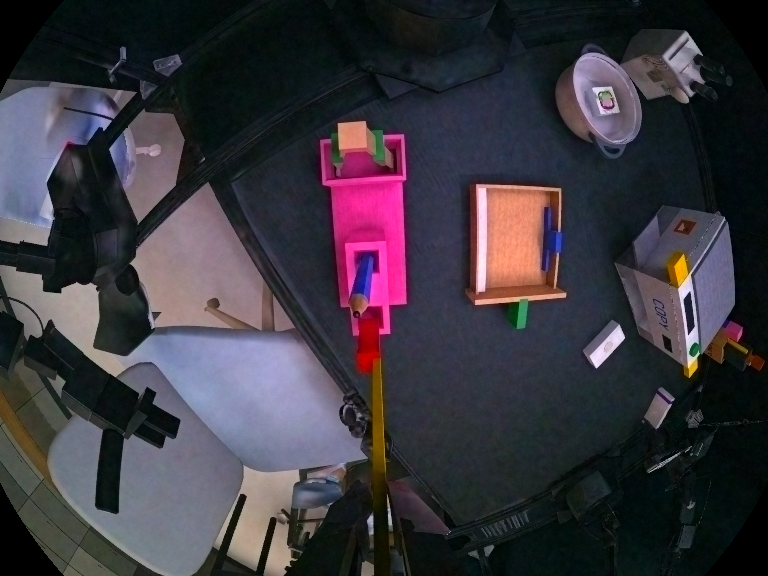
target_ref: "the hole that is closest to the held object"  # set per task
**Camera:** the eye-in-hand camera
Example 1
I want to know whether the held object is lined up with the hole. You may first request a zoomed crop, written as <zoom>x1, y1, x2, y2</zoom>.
<zoom>350, 280, 450, 380</zoom>
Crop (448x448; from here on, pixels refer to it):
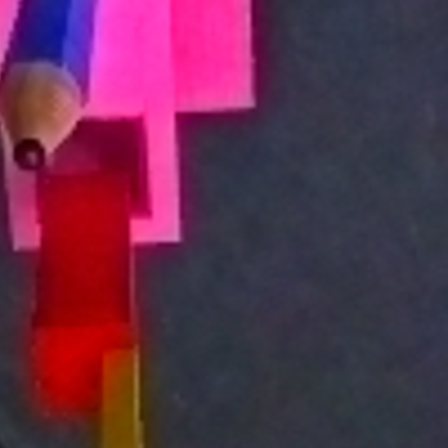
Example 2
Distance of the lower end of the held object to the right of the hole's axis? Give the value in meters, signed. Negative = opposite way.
0.0003
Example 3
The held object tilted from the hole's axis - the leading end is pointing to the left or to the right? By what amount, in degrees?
1 deg left
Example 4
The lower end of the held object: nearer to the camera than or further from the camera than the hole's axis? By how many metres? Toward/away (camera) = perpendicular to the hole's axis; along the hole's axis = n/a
0.0033 m further
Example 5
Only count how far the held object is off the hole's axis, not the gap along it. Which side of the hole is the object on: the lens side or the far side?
the far side
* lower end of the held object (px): (89, 209)
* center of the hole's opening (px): (90, 168)
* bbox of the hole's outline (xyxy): [31, 114, 149, 221]
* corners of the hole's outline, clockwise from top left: (31, 119), (143, 114), (149, 216), (39, 221)
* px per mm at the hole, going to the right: 5.1
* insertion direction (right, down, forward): [-0.01, -0.30, 0.95]
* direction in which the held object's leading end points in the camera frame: [-0.03, -0.28, 0.96]
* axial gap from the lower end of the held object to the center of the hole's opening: 0.0116 m
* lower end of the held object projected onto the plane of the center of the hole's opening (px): (91, 184)
